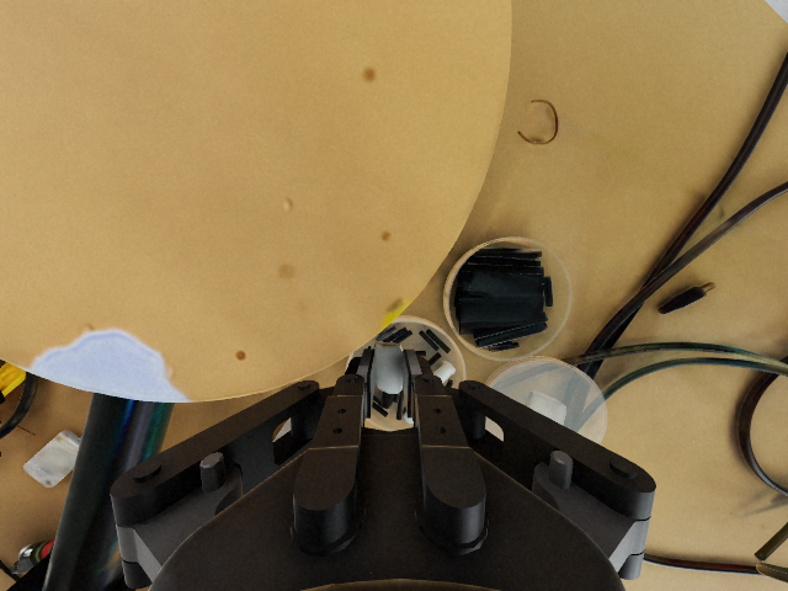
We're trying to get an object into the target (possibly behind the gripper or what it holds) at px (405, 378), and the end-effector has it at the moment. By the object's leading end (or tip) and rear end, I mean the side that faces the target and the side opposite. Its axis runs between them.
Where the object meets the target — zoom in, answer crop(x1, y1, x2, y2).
crop(200, 130, 550, 480)
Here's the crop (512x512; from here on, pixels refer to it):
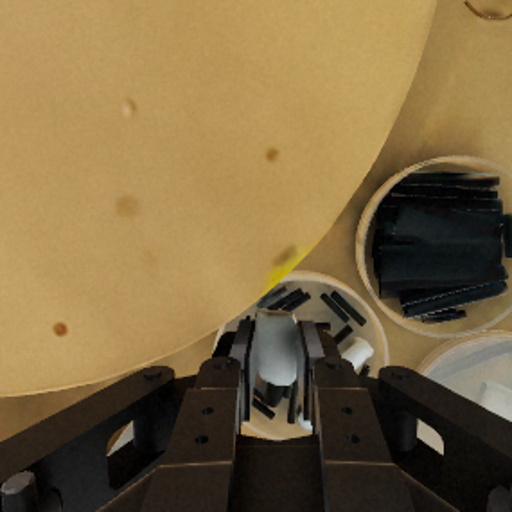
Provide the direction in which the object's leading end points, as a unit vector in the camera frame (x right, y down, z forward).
[-0.02, -0.15, 0.99]
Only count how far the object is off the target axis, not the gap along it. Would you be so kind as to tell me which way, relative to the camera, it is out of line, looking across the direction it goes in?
Toward the camera
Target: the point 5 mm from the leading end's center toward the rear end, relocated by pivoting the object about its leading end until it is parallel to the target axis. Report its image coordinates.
[276, 348]
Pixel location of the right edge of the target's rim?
[385, 356]
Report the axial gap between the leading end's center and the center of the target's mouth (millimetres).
28
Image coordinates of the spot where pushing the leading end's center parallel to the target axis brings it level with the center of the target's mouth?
[276, 319]
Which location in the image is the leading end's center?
[276, 343]
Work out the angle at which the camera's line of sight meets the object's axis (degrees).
24
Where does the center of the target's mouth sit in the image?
[301, 363]
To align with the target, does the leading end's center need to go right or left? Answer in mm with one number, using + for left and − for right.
-11
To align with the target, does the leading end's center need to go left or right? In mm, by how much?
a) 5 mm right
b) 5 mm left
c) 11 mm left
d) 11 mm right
d
